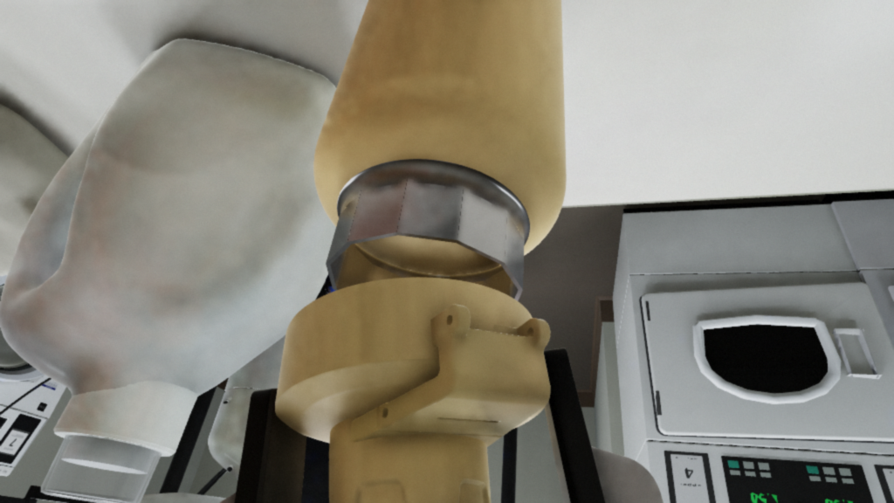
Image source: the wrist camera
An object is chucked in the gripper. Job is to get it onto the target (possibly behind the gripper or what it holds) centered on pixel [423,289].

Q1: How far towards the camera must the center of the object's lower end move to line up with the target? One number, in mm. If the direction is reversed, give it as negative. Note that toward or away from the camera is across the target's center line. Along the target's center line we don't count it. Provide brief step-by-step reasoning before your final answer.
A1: Leading end at [413, 343], target at [423, 289]
Gap along the axis ≈ 21.6 mm
Pushed straight on, it lands at [423, 276]
Its miss has a component of 12.2 px towards the camera
Scale that way ≈ 1.5 px/mm
Offset = 12.2 / 1.5 = 8.1 mm
Final answer: -8.1

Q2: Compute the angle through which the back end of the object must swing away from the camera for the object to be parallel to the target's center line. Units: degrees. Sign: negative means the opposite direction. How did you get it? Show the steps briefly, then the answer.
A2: If it were straight, the object would be seen about 69° from end-on
It's seen about 65° from end-on
Its back end leans 69 - 65 = 4° towards the camera, so its leading end points away from the camera
Final answer: 4

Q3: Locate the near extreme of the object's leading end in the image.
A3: [421, 275]

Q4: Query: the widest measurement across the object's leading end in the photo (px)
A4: 249

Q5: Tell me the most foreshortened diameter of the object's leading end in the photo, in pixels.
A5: 111

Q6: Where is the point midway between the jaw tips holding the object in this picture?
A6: [411, 358]

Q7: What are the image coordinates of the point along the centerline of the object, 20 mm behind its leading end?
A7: [414, 414]

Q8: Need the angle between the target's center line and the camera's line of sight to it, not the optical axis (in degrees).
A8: 63

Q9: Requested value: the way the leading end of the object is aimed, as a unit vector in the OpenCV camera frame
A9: [-0.06, -0.81, 0.58]

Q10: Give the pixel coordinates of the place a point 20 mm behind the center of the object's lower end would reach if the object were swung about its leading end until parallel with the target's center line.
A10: [401, 415]

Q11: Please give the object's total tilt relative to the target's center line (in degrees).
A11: 10
